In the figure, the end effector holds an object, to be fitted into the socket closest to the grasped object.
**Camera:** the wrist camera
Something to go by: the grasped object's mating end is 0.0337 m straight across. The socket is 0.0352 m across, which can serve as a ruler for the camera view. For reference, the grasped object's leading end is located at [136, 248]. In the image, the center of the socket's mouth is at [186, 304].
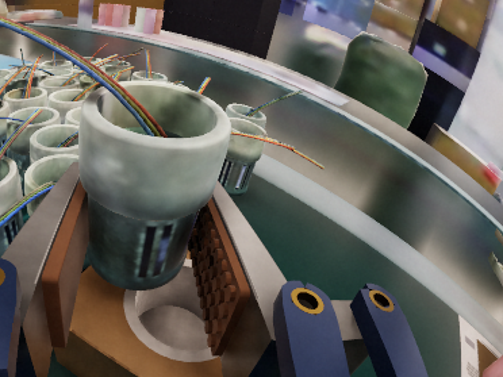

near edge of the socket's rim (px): [178, 349]
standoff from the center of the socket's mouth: 9.9 mm
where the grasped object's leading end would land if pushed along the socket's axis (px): [133, 267]
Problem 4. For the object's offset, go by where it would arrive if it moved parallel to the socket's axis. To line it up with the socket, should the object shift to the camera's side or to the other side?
the camera's side
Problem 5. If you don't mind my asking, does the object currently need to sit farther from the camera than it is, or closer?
closer
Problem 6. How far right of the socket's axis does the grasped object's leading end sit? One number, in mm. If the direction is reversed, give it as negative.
-21.4
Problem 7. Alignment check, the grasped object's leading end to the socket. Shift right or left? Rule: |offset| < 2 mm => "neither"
right
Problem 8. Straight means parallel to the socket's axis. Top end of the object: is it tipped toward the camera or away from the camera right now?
toward
